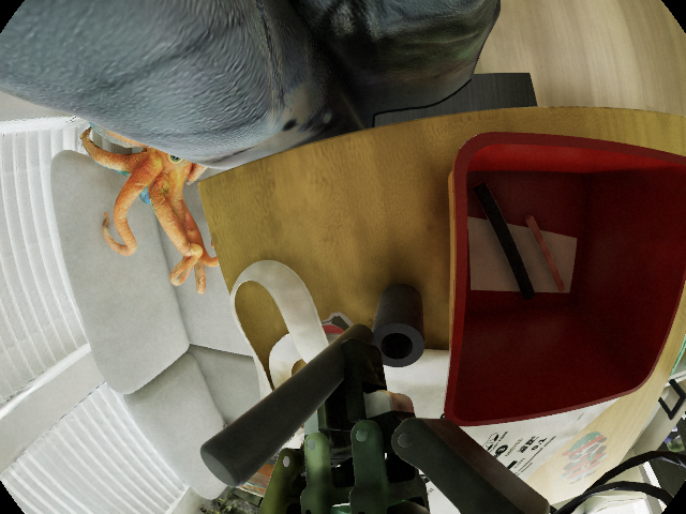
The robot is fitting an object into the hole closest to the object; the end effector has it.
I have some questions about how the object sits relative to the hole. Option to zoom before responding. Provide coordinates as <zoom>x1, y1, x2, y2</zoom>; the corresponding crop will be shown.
<zoom>270, 230, 420, 380</zoom>
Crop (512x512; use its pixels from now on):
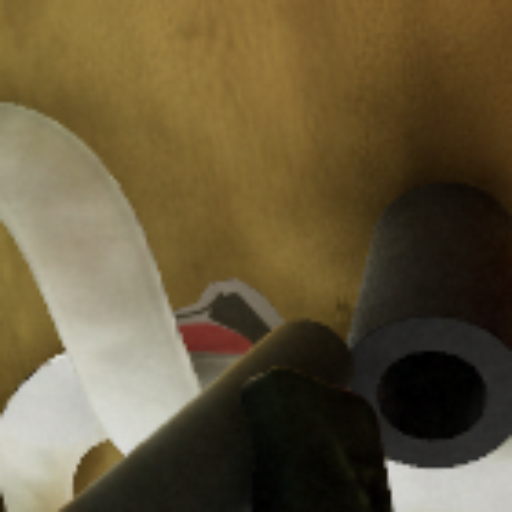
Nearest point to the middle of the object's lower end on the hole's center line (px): x=430, y=414
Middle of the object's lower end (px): x=311, y=361
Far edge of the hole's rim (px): x=421, y=440
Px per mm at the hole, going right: 5.9
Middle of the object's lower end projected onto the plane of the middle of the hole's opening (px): x=316, y=345
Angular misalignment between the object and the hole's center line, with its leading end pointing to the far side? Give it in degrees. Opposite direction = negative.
8
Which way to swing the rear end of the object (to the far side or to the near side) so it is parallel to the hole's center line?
Far side
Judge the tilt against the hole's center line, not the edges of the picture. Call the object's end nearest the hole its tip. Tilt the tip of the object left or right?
Left
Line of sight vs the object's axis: 31°
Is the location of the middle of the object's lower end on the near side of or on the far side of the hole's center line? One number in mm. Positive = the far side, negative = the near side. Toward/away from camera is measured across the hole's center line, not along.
-6.3
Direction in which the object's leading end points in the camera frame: [0.42, -0.13, 0.90]
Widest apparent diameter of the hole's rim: 113 px
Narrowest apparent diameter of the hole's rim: 90 px
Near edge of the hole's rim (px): x=442, y=351
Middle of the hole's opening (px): x=431, y=397
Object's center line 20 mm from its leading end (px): x=260, y=413
